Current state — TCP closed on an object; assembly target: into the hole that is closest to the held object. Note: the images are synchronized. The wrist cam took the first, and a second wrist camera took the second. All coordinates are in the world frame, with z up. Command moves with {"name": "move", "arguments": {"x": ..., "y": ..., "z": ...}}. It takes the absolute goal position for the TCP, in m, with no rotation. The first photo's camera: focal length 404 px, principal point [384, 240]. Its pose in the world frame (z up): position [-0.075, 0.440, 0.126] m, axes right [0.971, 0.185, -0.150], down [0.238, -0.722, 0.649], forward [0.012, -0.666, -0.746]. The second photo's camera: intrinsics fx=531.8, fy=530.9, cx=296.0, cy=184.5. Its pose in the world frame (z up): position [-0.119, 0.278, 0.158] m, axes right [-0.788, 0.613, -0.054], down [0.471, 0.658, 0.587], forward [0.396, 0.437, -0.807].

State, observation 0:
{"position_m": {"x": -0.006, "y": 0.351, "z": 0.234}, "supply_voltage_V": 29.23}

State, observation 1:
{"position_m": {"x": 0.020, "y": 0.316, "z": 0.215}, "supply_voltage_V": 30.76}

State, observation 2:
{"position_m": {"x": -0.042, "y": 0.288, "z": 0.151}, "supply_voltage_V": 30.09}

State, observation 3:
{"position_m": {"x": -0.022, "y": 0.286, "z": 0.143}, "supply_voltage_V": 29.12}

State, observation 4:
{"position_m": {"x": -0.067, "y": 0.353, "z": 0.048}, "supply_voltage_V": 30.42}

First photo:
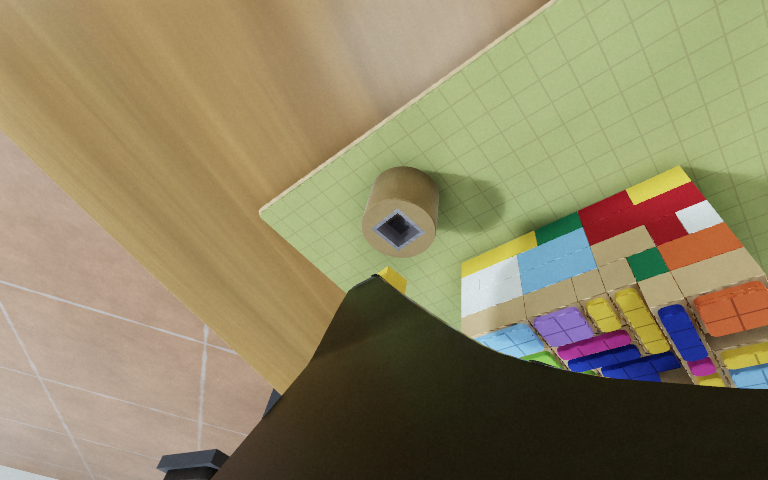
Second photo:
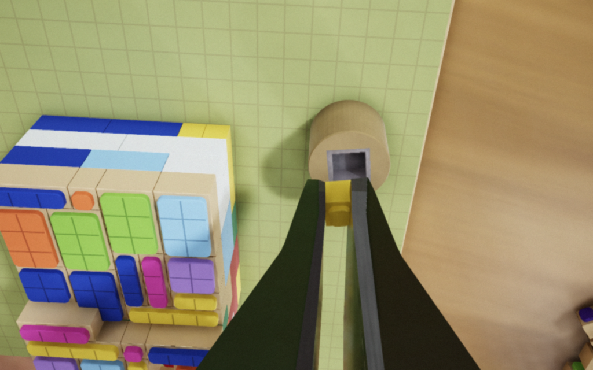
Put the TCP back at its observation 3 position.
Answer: {"name": "move", "arguments": {"x": -0.022, "y": 0.286, "z": 0.143}}
